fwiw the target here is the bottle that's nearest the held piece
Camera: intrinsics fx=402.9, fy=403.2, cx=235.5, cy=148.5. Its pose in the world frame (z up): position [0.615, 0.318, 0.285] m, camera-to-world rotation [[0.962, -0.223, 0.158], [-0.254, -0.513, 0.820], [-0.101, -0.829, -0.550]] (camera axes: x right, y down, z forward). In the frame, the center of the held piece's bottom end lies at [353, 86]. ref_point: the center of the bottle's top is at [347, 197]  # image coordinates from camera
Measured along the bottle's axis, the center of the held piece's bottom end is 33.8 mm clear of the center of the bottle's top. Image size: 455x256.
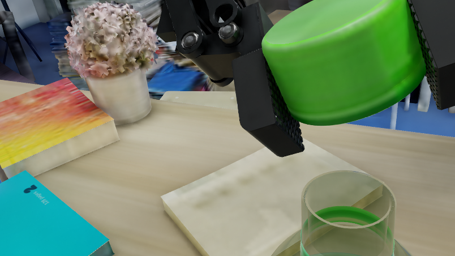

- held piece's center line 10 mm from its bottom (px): [339, 45]
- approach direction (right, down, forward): [0.10, 0.83, 0.55]
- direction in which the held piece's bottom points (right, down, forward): [0.43, 0.78, 0.45]
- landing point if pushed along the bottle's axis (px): [346, 201]
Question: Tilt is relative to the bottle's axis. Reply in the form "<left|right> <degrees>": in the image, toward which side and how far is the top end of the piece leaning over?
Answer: left 20.0
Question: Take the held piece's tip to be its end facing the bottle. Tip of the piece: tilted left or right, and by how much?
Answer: Right by 20.0°
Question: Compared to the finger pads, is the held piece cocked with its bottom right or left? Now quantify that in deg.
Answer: 0.3° left
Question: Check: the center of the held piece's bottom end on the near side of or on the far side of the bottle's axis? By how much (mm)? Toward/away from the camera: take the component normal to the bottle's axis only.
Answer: 1.7 mm to the near side
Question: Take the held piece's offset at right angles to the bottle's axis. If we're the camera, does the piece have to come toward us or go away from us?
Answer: away from us
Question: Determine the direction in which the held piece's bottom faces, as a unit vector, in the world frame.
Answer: [0.31, -0.14, -0.94]
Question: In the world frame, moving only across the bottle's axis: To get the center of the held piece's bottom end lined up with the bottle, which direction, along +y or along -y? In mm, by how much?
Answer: 1.3 mm +y
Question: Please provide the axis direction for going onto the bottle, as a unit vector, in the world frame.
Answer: [0.00, 0.00, -1.00]
